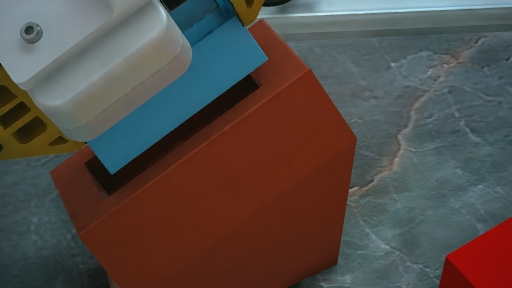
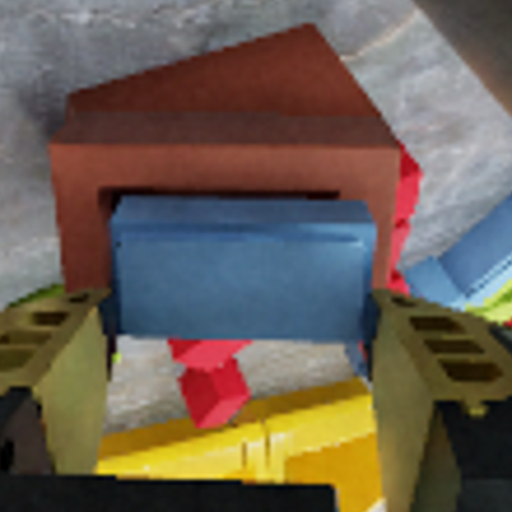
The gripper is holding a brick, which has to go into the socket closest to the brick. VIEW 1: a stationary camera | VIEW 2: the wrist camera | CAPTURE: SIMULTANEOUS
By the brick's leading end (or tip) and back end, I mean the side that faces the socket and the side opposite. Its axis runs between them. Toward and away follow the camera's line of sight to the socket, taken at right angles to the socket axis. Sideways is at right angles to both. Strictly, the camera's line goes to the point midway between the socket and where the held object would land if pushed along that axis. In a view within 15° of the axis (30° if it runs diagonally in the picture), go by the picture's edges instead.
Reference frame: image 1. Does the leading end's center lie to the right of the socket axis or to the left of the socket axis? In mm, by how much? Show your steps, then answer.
Leading end at (180, 103), socket at (171, 125)
Gap along the axis ≈ 4.9 mm
Pushed straight in, it lands at (188, 114)
Its miss has a component of 20.3 px to the right
Scale that way ≈ 2.97 px/mm
Offset = 20.3 / 2.97 = 6.8 mm
Answer: 6.8 mm right
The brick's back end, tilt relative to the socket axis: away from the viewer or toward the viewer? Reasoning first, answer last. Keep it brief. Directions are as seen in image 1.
Leading end at (180, 103)
10 mm back along its center line: (163, 80)
If it were straight, that would be at (164, 81)
The difference has a component of 0.9 px away from the viewer
At about 1.23 px/mm, that's 0.9 / 1.23 = 0.7 mm
Its back end leans asin(0.7 / 10) = 4° that way, so its leading end points toward the viewer
Answer: away
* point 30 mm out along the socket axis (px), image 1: (122, 58)
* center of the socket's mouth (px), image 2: (218, 243)
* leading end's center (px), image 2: (242, 253)
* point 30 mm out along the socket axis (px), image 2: (212, 297)
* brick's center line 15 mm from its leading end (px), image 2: (240, 276)
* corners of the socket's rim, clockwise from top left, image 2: (98, 187), (339, 190), (332, 297), (106, 292)
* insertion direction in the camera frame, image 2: [0.05, -0.42, 0.91]
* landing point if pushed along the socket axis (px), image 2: (242, 246)
